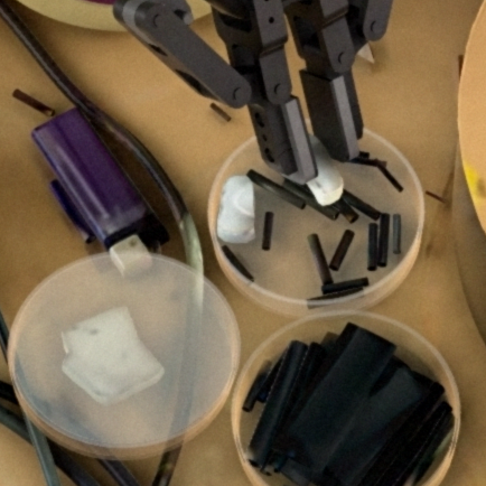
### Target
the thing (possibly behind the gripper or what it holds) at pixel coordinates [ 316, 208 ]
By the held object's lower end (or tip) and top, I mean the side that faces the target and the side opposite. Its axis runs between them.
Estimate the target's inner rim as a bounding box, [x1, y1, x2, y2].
[211, 121, 420, 299]
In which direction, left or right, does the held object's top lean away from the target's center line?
Right
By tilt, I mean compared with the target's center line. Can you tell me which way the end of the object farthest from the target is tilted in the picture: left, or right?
Right
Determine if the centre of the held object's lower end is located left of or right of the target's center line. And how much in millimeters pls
Right, 0.3 mm
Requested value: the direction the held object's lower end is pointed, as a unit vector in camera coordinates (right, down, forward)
[-0.11, 0.64, 0.76]
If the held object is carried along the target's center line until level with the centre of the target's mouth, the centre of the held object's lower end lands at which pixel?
(316, 207)
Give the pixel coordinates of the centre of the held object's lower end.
(315, 174)
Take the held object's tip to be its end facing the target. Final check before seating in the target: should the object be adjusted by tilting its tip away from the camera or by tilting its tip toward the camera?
It should be adjusted by tilting its tip 9.6° away from the camera.
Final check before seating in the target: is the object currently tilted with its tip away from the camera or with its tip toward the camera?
It is tilted with its tip 9.6° toward the camera.
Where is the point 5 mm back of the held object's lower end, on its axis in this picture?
(316, 166)
